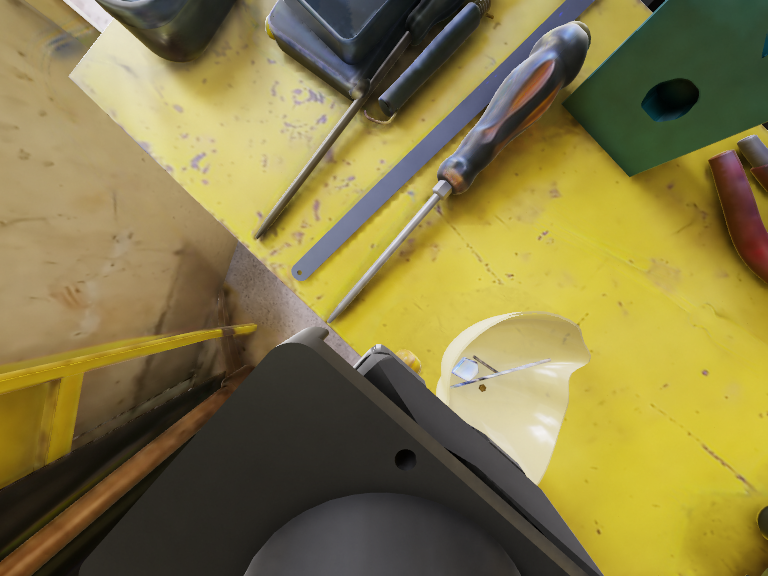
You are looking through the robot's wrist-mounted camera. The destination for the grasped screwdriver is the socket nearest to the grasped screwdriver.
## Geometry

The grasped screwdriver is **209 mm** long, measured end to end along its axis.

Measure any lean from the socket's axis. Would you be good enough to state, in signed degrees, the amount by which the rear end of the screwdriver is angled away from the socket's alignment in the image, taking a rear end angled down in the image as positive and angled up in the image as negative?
+4°
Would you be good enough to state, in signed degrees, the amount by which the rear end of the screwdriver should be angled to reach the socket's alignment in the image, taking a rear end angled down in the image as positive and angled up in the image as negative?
-4°
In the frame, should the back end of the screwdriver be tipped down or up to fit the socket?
up
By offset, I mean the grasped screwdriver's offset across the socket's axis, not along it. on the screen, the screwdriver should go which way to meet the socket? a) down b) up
b
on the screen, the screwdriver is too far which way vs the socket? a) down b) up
a
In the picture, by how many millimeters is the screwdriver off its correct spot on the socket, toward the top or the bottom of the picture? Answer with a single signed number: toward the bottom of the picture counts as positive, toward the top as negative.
+4.8 mm
